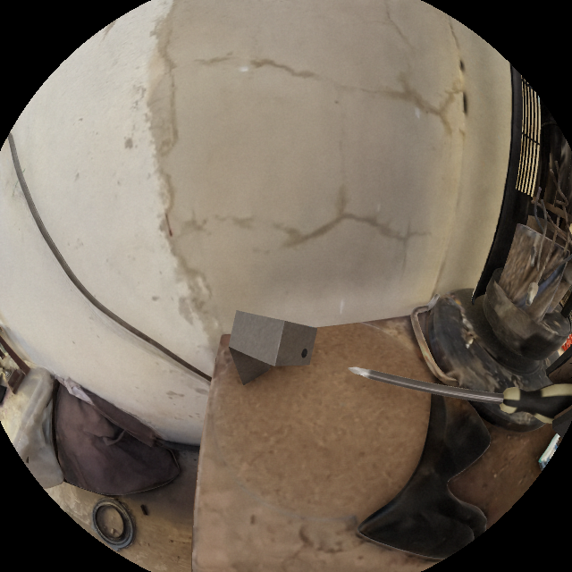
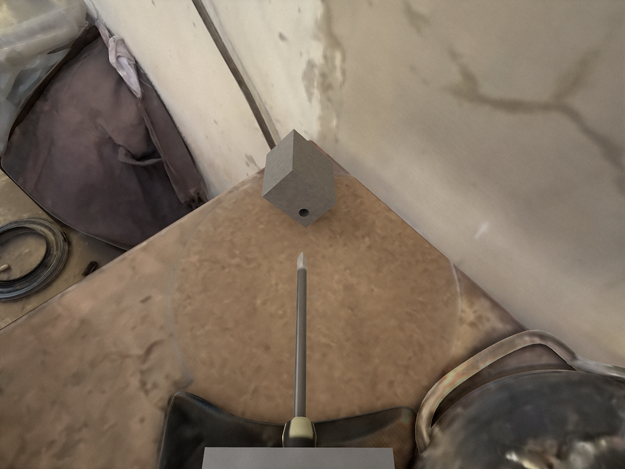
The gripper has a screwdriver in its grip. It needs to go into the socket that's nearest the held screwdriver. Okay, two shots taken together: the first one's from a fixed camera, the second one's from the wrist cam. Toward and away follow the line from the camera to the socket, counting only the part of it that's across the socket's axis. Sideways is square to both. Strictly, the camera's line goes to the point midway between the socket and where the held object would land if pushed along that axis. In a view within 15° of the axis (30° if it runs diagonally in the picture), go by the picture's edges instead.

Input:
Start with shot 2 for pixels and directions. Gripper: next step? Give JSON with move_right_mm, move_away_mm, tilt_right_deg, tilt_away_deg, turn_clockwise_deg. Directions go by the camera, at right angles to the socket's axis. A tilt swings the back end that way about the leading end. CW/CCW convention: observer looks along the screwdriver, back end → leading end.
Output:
{"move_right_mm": 1.0, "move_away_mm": -1.7, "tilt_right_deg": 0, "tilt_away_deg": -2, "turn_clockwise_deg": 0}
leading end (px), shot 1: (348, 368)
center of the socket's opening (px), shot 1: (304, 353)
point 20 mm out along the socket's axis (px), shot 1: (330, 360)
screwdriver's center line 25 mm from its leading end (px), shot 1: (388, 378)
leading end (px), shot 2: (302, 252)
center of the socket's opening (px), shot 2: (304, 212)
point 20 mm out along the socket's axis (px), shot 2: (304, 234)
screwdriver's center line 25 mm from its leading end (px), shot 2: (301, 288)
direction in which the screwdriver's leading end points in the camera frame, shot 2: [-0.01, -0.71, 0.71]
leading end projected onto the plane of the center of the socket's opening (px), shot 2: (302, 214)
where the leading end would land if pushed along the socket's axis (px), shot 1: (304, 356)
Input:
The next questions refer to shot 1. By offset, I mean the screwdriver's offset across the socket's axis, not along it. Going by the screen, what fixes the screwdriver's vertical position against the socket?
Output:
Bring it higher
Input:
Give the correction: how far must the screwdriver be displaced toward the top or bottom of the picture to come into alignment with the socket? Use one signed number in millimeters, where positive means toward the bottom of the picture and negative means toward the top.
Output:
-2 mm
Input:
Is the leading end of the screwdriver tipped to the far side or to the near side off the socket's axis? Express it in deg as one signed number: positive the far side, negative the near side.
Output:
-1
